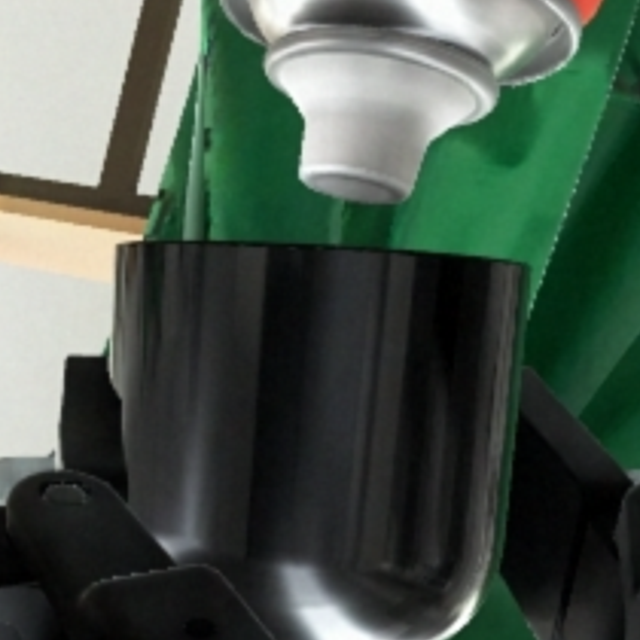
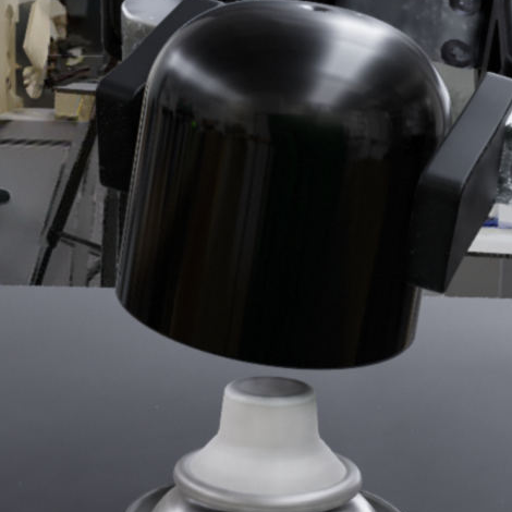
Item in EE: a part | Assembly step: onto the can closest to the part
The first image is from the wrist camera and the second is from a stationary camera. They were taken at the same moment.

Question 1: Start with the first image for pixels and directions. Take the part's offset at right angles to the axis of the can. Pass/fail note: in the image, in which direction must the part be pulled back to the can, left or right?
Right
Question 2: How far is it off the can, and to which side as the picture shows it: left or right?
2.8 mm to the left
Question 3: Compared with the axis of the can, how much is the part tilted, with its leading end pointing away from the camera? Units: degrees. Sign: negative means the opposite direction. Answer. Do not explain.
-8
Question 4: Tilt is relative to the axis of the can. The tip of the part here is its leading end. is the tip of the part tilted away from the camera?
no
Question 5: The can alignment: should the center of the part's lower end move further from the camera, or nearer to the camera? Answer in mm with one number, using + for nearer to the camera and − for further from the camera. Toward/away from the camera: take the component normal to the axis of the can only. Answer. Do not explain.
-9.2
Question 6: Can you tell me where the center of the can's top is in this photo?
(352, 189)
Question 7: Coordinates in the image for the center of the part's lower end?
(316, 256)
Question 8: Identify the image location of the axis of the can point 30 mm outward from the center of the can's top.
(304, 398)
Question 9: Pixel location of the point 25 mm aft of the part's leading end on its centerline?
(302, 444)
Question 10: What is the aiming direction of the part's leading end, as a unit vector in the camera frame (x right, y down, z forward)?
[0.06, -1.00, -0.05]
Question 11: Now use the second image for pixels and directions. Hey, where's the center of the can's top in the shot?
(270, 386)
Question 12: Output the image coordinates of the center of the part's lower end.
(264, 306)
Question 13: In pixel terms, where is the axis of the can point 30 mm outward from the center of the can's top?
(275, 212)
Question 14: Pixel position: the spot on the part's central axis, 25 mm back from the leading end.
(287, 171)
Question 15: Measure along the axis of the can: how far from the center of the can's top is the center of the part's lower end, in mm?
12.0 mm
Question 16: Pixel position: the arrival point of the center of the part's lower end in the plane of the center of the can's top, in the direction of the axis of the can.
(262, 371)
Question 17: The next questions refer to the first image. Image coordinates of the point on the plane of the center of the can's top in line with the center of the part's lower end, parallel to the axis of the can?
(336, 169)
